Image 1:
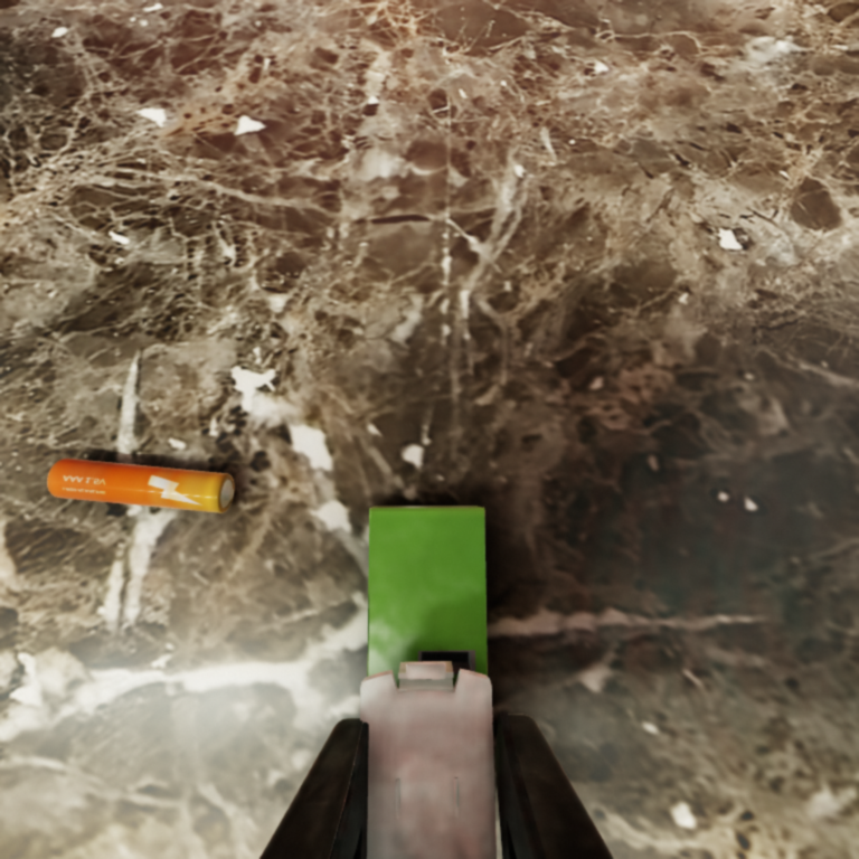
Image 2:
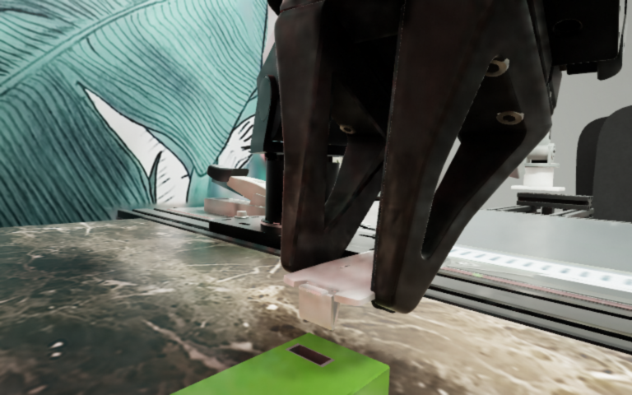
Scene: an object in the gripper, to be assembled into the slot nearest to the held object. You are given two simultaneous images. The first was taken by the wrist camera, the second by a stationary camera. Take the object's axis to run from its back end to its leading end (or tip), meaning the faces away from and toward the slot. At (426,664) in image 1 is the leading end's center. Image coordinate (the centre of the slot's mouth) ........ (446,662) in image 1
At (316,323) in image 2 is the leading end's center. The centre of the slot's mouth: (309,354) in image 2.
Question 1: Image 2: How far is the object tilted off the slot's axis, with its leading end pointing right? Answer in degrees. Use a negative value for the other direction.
-1
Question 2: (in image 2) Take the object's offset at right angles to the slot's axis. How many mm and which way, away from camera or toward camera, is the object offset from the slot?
5.9 mm toward the camera.
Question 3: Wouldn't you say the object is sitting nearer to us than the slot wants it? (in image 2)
Yes
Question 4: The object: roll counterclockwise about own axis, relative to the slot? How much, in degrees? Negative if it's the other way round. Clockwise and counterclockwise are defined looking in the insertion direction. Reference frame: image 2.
1
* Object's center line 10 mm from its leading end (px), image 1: (426,684)
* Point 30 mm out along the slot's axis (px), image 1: (458,728)
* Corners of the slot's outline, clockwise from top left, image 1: (422,652), (471,651), (471,671), (422,672)
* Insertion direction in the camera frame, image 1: [-0.03, 0.13, 0.99]
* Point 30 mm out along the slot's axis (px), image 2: (313,243)
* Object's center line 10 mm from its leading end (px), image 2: (318,284)
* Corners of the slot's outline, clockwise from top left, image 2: (288,350), (299,344), (331,359), (320,365)
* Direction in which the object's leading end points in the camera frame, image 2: [-0.05, 0.99, 0.09]
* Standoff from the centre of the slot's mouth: 11.0 mm
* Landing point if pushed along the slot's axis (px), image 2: (315,366)
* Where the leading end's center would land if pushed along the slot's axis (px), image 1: (424,646)
